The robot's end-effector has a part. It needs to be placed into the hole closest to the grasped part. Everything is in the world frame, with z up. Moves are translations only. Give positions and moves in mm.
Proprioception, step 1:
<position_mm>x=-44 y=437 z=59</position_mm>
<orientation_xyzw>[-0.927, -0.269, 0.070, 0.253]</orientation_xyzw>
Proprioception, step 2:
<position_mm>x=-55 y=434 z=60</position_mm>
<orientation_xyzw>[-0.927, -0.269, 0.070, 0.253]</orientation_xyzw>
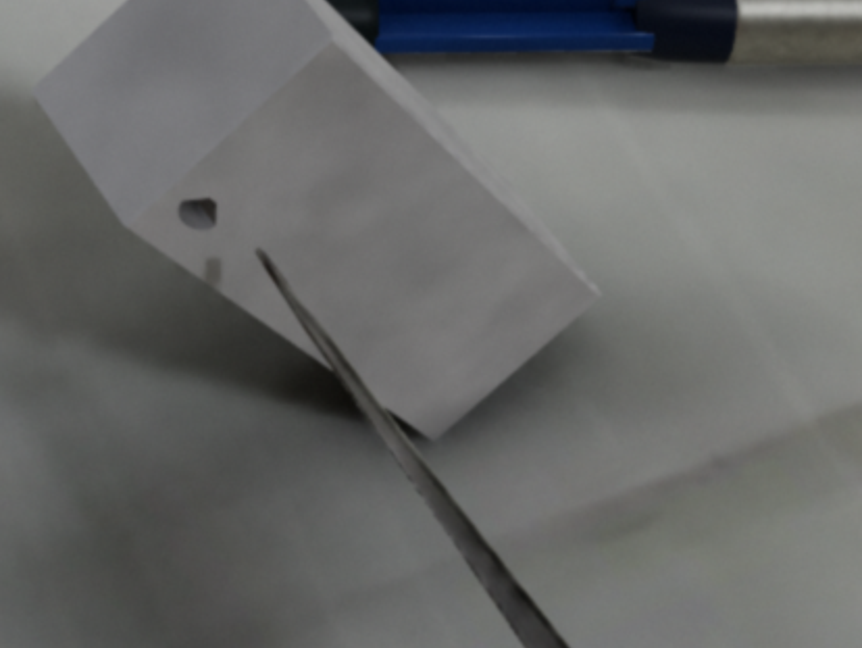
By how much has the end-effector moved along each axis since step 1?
x=-11 y=-3 z=1

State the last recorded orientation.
[-0.927, -0.269, 0.070, 0.253]
